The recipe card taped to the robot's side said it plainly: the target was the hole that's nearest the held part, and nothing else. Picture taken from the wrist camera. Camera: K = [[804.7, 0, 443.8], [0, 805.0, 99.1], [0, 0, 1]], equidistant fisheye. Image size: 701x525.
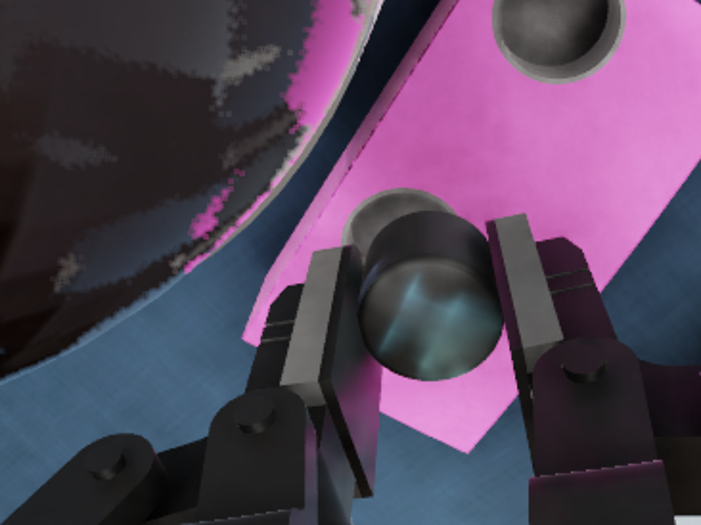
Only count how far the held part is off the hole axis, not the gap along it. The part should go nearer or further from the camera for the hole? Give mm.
Further, 6.1 mm.
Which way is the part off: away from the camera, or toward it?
toward
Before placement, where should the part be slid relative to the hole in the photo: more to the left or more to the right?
It should be slid more to the left.
